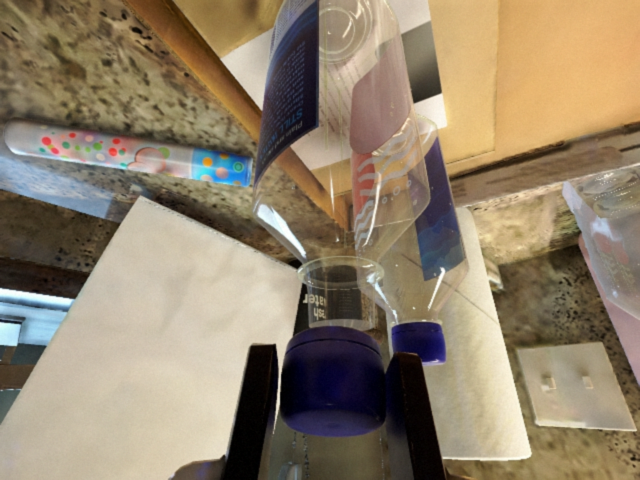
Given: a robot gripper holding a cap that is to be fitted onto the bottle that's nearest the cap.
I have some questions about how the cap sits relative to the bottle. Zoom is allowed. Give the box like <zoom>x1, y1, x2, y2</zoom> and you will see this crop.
<zoom>240, 280, 440, 480</zoom>
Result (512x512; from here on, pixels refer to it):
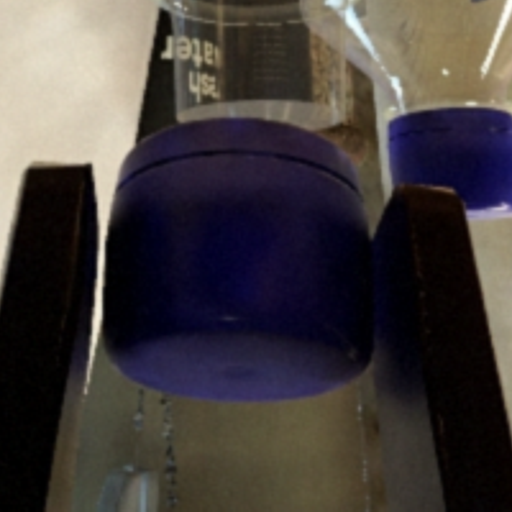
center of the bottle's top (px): (260, 119)
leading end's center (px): (237, 175)
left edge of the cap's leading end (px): (119, 174)
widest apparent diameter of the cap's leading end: 239 px
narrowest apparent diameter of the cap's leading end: 112 px
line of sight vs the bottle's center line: 79.2 degrees
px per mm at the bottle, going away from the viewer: 1.5
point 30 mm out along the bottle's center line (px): (268, 381)
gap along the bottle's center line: 8 mm
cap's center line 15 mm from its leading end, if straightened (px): (240, 310)
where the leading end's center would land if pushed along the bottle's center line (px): (236, 114)
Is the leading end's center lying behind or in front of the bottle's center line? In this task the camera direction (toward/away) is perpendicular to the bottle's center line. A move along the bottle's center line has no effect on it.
in front
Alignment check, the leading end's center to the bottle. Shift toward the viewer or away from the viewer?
away
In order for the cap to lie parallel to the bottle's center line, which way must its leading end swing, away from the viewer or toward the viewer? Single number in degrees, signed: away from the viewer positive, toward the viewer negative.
-19.1
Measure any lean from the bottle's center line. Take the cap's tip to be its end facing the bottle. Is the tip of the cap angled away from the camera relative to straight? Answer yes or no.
yes
